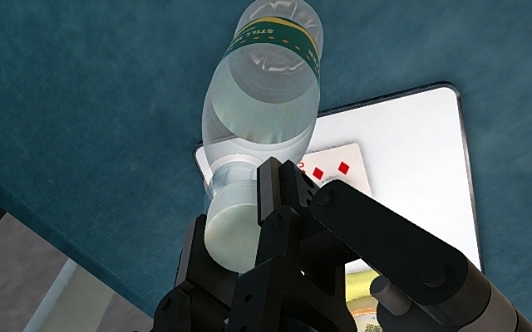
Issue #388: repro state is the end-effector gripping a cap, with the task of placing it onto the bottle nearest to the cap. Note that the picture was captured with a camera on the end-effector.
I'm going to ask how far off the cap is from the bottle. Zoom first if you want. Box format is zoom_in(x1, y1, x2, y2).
zoom_in(160, 110, 360, 310)
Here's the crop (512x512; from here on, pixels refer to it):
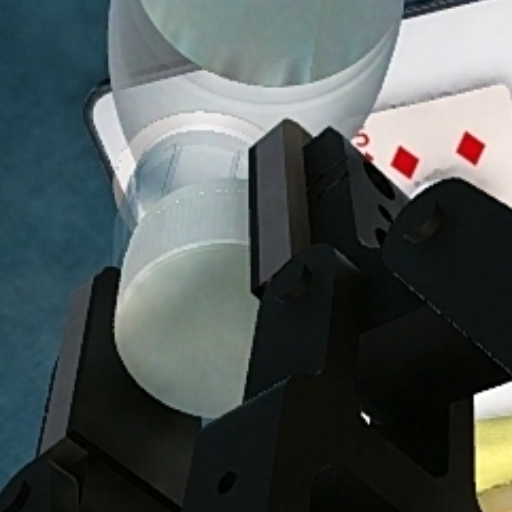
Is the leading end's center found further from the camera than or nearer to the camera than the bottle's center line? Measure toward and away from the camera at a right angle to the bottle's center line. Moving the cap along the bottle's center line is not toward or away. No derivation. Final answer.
nearer
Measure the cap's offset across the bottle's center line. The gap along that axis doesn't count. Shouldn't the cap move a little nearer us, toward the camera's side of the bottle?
No
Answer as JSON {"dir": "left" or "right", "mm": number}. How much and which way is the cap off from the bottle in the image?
{"dir": "right", "mm": 5.9}
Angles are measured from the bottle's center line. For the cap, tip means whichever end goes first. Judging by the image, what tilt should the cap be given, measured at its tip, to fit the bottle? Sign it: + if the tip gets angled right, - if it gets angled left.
6°
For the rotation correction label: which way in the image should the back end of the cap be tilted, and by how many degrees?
Left, 6°
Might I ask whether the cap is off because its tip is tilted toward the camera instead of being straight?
No
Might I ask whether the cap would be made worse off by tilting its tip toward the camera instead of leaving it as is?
No
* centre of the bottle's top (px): (191, 258)
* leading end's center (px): (230, 264)
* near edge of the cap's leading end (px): (251, 178)
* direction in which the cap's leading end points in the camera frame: [-0.01, -0.51, 0.86]
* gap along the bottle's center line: 4.3 mm
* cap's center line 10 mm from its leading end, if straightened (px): (221, 308)
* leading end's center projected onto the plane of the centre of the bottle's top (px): (234, 247)
